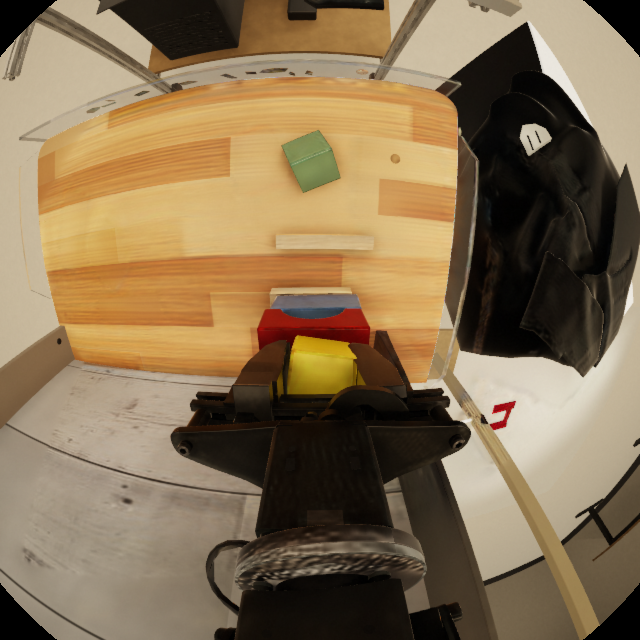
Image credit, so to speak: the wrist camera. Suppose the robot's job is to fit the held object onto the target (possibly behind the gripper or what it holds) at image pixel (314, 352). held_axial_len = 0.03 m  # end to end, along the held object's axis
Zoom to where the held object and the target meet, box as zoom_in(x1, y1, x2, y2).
zoom_in(190, 250, 440, 500)
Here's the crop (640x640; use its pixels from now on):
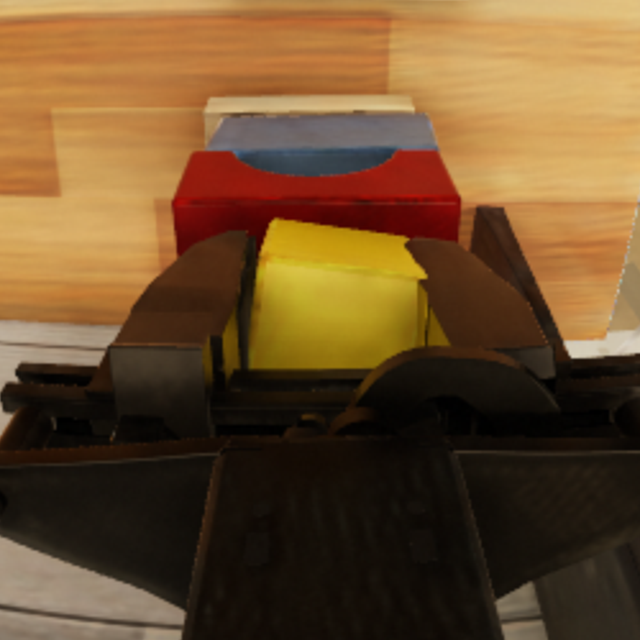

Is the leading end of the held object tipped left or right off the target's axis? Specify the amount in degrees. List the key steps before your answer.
Leading end at [330, 295]
20 mm back along its center line: [332, 326]
If it were straight, that would be at [333, 351]
The difference has a component of 0.3 px left
At about 5.49 px/mm, that's 0.3 / 5.49 = 0.1 mm
Its back end leans asin(0.1 / 20) = 0° that way
Answer: 0 deg

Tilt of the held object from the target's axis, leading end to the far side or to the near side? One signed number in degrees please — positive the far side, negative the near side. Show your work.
If it were straight, the held object would be seen about 32° from end-on
It's seen about 17° from end-on
Its back end leans 32 - 17 = 15° to the near side, so its leading end points to the far side
Answer: 15

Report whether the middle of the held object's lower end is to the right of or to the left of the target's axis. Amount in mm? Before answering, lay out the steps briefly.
Leading end at [330, 295], target at [317, 262]
Gap along the axis ≈ 7.1 mm
Pushed straight on, it lands at [329, 277]
Its miss has a component of 11.8 px right
Scale that way ≈ 4.66 px/mm
Offset = 11.8 / 4.66 = 2.5 mm
Answer: 2.5 mm right

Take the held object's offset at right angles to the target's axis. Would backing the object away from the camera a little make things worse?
Yes

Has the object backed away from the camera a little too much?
Yes

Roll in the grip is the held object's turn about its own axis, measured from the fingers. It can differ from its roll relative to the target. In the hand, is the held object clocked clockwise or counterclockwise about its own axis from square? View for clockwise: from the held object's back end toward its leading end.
clockwise

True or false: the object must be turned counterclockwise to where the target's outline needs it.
True

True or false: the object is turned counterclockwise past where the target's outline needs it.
False

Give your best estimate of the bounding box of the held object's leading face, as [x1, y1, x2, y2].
[253, 216, 410, 368]

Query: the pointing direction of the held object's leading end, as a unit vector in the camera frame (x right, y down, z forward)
[-0.02, -0.13, 0.99]

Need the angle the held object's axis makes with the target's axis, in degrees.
15
